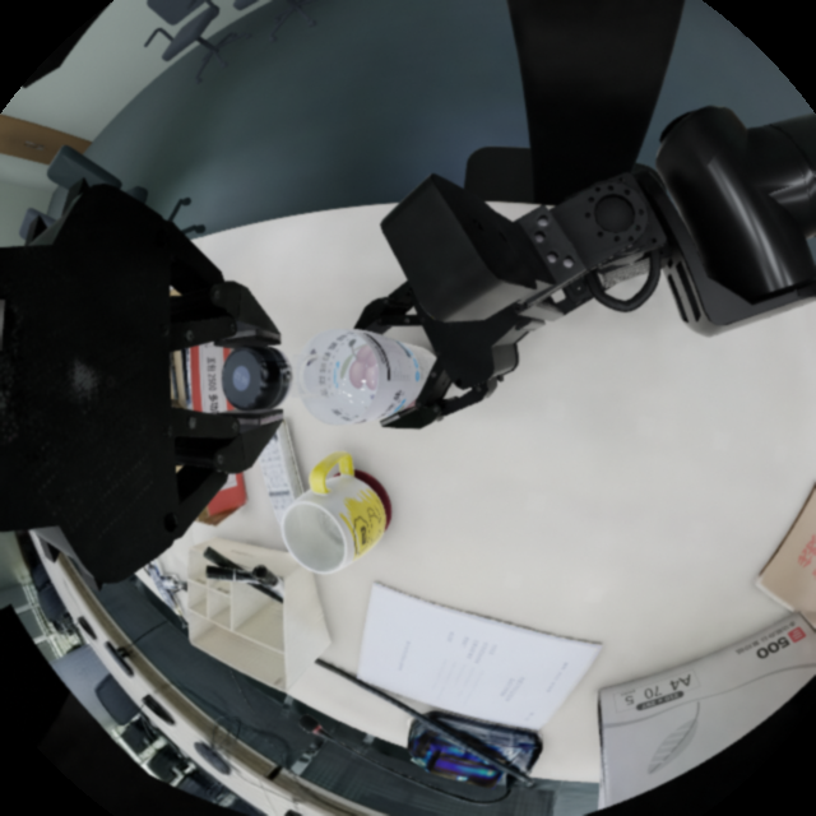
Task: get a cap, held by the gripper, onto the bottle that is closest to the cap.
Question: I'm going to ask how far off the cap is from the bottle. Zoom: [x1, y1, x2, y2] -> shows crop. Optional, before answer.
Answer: [220, 320, 350, 450]
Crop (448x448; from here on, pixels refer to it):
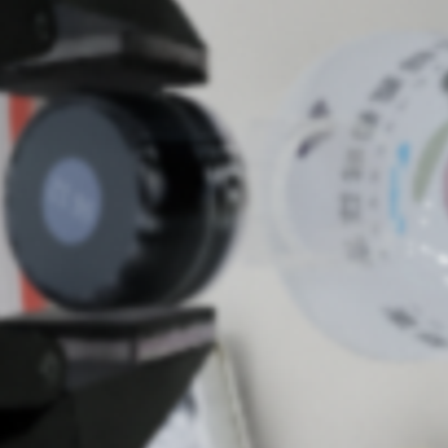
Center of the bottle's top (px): (269, 192)
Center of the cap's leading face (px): (165, 198)
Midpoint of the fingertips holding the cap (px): (131, 199)
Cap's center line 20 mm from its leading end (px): (72, 200)
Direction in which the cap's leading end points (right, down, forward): [0.29, -0.08, 0.95]
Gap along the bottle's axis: 23 mm
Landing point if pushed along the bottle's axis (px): (261, 197)
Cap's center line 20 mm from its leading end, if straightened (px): (66, 200)
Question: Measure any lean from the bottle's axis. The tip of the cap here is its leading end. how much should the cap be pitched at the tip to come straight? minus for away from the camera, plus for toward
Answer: +3°
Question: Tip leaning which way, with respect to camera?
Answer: Away from the camera.
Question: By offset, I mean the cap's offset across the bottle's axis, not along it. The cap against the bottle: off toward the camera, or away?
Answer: away
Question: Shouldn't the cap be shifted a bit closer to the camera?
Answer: Yes
